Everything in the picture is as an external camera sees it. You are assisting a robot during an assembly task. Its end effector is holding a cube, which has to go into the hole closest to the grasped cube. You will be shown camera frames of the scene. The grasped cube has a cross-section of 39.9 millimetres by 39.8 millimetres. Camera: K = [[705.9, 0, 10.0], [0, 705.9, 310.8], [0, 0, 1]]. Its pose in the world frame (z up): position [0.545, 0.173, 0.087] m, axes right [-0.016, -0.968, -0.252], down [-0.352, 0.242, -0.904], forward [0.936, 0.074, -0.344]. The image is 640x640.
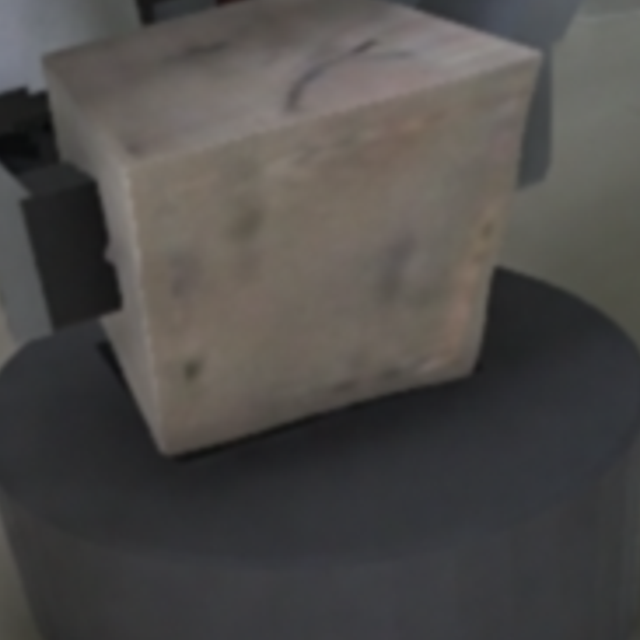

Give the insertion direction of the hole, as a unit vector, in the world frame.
[0.00, 0.00, -1.00]

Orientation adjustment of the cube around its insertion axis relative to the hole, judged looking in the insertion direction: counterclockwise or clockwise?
counterclockwise

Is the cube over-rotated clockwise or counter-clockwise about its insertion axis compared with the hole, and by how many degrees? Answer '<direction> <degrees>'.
clockwise 3

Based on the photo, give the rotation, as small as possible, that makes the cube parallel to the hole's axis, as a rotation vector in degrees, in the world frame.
[-1, 15, 0]

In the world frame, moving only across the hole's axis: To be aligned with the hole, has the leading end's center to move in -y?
Yes

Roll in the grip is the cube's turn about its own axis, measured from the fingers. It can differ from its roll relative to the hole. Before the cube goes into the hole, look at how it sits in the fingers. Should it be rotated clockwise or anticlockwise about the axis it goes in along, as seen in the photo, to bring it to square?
It should be rotated anticlockwise.

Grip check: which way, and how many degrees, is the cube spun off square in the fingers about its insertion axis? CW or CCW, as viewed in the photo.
CW 2°

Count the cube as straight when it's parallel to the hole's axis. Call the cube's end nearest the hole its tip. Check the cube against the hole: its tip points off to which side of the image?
Left

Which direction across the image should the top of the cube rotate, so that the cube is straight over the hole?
Left

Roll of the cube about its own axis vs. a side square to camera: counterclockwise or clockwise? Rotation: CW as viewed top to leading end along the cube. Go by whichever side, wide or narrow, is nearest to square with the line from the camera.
Counterclockwise

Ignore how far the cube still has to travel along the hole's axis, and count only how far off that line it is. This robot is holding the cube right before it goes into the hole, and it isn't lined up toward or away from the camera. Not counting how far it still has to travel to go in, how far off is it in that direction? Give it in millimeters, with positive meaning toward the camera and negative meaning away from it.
+8.4 mm

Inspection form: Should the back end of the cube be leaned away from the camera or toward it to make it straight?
The back end should be leaned 14° away from the camera.

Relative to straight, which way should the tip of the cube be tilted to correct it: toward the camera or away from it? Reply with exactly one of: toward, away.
toward

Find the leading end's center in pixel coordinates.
[249, 326]

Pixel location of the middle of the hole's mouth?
[256, 354]

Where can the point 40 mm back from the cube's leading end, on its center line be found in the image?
[242, 53]

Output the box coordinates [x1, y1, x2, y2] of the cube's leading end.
[85, 227, 475, 462]

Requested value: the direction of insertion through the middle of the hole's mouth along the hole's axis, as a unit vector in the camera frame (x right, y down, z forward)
[0.25, 0.90, 0.34]

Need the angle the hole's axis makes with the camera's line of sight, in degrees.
63°

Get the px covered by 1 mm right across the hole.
6.6

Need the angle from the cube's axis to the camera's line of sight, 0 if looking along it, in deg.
51°

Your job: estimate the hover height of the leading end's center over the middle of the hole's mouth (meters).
0.0090 m

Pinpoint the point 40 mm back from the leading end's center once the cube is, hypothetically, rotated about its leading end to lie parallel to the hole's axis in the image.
[206, 43]

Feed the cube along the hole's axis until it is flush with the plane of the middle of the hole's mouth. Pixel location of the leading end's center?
[257, 380]
